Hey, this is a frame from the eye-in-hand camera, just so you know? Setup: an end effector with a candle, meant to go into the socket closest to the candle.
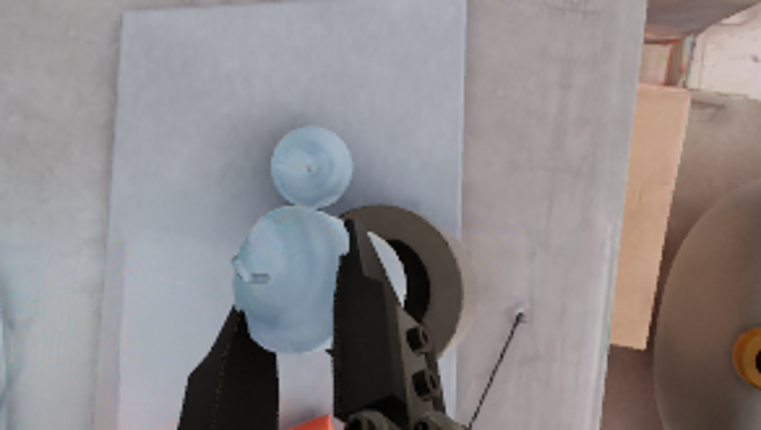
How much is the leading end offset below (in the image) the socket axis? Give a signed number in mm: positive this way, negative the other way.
-1
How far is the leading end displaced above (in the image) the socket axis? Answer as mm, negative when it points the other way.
1
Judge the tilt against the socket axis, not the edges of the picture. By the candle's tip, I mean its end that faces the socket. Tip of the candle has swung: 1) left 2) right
2
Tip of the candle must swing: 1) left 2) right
1
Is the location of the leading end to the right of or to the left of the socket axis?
Right
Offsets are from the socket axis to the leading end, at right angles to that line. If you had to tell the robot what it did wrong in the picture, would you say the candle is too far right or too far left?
I'd say it's too far right.
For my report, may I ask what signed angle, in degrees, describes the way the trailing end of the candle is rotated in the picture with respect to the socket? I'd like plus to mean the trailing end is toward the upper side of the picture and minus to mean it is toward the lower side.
+3°
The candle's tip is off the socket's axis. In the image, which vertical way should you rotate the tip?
Up
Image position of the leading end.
(358, 285)
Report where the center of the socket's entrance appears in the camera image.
(377, 288)
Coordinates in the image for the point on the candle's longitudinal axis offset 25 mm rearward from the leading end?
(318, 280)
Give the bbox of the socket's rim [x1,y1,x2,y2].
[328, 234, 430, 344]
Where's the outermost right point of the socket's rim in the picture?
(430, 288)
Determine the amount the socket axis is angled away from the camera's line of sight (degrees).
15
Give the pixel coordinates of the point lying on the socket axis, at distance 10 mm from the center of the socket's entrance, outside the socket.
(370, 288)
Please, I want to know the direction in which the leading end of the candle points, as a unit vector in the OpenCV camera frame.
[0.54, 0.29, 0.79]
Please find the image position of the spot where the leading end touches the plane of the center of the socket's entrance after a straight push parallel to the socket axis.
(384, 285)
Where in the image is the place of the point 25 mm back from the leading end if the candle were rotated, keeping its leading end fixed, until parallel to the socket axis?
(332, 285)
